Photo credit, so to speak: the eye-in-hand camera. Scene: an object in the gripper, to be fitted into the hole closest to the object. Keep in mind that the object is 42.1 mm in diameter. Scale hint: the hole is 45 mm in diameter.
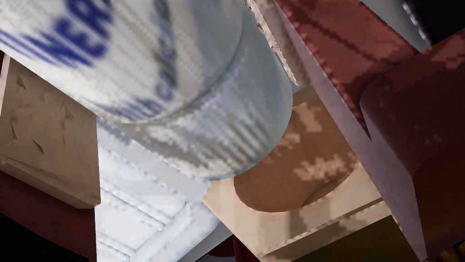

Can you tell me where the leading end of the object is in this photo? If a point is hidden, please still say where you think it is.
(226, 115)

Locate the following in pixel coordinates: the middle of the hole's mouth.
(295, 149)

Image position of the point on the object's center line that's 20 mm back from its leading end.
(191, 77)

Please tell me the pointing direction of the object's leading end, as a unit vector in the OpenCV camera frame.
[0.43, 0.45, 0.78]

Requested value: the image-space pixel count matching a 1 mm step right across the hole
3.3

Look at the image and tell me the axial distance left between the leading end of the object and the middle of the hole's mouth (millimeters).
19.2

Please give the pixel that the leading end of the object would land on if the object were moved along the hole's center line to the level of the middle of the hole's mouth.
(259, 157)

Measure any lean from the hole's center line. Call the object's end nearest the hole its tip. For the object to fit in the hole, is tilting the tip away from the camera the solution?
No

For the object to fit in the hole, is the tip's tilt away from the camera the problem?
Yes

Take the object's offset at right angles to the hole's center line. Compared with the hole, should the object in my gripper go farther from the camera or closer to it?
It should go closer to the camera.

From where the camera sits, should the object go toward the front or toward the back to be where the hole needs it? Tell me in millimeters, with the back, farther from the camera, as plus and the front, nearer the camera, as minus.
-8.0 mm
